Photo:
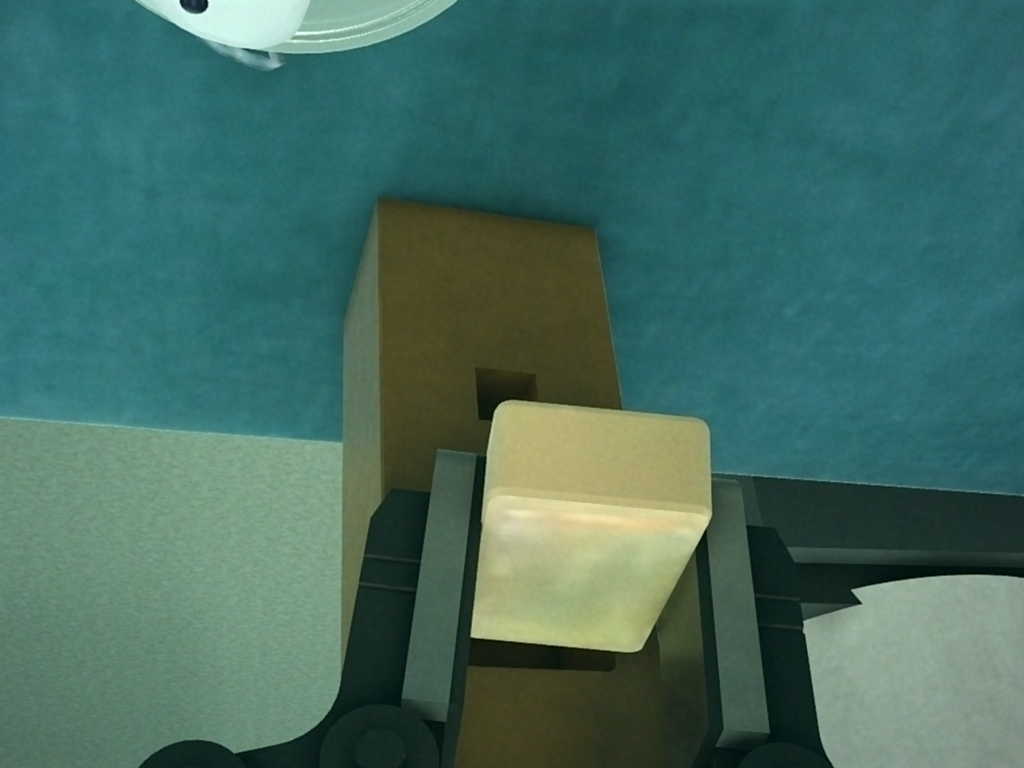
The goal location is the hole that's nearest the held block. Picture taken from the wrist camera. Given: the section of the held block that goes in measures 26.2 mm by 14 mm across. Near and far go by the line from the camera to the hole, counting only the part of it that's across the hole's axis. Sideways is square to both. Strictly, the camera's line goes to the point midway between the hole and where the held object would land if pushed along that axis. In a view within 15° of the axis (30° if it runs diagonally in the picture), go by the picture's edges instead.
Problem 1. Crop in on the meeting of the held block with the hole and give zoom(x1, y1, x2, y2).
zoom(300, 298, 770, 768)
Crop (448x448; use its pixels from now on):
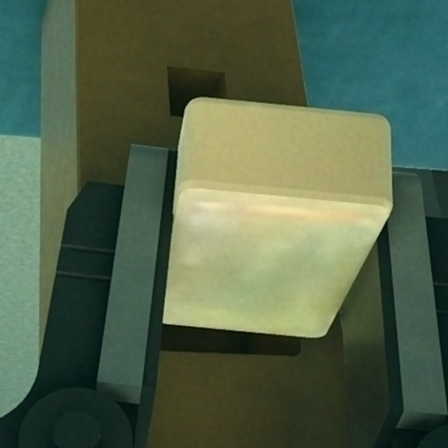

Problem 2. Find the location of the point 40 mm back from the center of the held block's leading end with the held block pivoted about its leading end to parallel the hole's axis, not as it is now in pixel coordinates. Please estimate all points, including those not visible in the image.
(333, 151)

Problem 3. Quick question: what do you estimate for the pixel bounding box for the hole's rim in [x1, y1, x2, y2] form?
[132, 258, 302, 357]

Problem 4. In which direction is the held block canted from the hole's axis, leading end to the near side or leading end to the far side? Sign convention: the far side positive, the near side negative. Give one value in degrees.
7.4

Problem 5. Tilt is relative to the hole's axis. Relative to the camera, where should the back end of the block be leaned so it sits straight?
Away from the camera

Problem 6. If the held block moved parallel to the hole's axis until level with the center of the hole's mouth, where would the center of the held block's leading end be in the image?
(203, 345)

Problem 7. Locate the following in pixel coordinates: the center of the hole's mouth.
(216, 307)

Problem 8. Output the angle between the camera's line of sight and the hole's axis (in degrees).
31.0°

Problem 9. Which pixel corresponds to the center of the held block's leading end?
(239, 292)

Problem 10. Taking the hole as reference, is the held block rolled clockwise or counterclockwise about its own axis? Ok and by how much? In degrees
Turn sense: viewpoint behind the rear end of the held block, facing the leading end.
clockwise, 8.1°

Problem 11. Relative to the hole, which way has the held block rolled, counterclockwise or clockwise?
clockwise

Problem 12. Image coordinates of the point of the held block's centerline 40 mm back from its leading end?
(281, 158)

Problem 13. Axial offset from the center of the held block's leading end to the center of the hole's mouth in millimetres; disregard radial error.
20 mm

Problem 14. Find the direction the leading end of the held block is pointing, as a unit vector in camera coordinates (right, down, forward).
[-0.10, 0.57, 0.82]

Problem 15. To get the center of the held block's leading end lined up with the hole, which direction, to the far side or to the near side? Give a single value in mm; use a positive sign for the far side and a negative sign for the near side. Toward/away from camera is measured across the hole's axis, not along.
7
